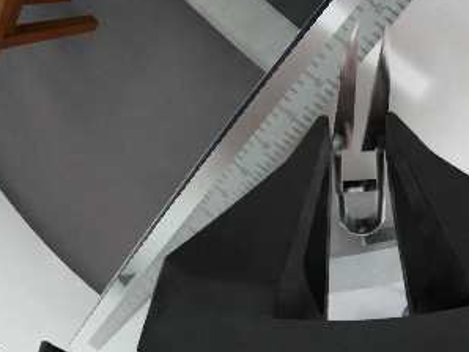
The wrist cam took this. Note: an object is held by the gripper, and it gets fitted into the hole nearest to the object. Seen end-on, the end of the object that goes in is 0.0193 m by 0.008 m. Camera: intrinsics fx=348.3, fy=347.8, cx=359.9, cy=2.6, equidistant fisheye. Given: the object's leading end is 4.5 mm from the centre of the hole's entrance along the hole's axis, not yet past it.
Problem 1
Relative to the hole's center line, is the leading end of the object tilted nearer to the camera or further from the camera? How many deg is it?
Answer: further, 25 degrees

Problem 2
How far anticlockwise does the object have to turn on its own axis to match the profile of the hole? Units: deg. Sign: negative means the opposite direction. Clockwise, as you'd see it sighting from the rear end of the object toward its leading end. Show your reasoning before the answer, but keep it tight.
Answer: Across its leading end, its midline runs from (353, 229) to (369, 228)
Matched to the hole, that would run from (353, 228) to (369, 228)
So it's rolled about 1° anticlockwise
Final answer: -1

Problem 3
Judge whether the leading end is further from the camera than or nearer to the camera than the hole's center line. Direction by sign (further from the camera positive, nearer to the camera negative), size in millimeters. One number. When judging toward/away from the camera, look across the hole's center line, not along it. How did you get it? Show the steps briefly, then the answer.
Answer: Leading end at (361, 228), hole at (384, 234)
Gap along the axis ≈ 4.5 mm
Pushed straight in, it lands at (364, 235)
Its miss has a component of 5.7 px further from the camera
Scale that way ≈ 1.27 px/mm
Offset = 5.7 / 1.27 = 4.5 mm
Final answer: +4.5

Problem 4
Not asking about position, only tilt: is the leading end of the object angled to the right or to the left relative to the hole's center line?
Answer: left

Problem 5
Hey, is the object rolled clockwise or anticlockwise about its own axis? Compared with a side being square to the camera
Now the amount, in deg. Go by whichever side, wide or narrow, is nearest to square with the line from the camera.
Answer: anticlockwise, 3 degrees

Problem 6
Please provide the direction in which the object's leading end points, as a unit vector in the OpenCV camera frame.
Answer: [0.00, 0.90, 0.43]
